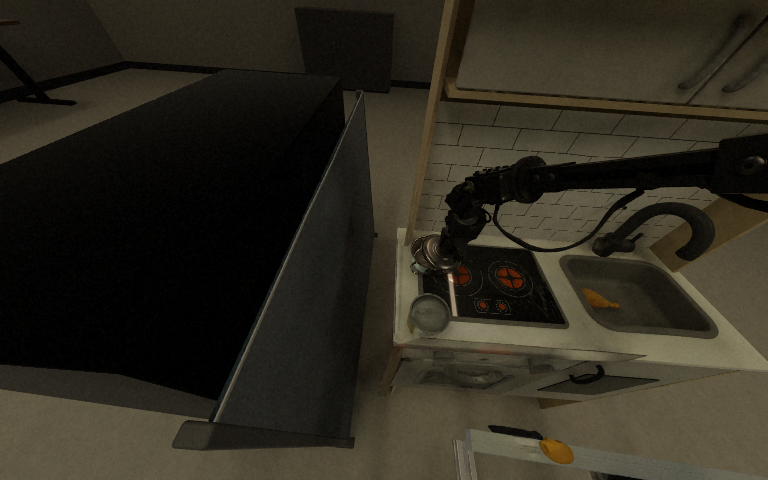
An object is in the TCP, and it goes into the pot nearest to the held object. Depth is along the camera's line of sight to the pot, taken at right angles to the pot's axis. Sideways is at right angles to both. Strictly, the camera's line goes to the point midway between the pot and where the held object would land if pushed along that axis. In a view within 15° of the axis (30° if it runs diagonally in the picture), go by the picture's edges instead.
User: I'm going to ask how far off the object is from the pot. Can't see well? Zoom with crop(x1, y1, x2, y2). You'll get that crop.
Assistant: crop(400, 210, 500, 310)
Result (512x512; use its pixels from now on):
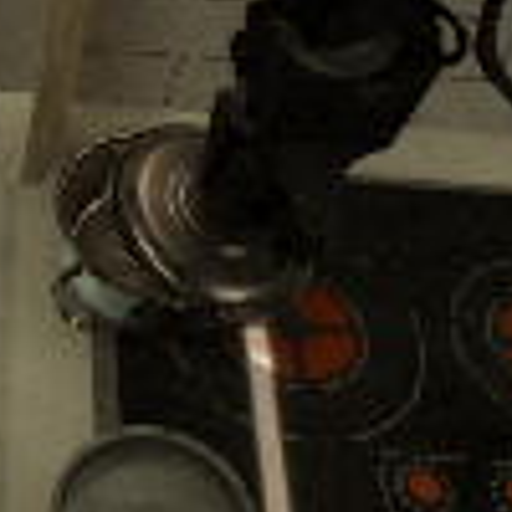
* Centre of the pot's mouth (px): (173, 213)
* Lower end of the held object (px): (212, 218)
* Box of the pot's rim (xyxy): [64, 131, 284, 304]
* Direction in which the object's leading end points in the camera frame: [-0.25, 0.55, 0.79]
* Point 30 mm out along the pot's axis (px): (189, 165)
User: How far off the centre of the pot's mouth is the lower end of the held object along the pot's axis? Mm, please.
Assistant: Hard to tell at this size: about 0 to 38 mm. A closer look would help.
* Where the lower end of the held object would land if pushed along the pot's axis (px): (202, 245)
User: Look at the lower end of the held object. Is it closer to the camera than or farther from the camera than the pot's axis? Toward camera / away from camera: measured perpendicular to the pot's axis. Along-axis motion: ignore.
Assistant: Closer
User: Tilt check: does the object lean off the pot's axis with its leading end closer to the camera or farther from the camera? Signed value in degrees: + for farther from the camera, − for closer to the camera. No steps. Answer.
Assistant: 2
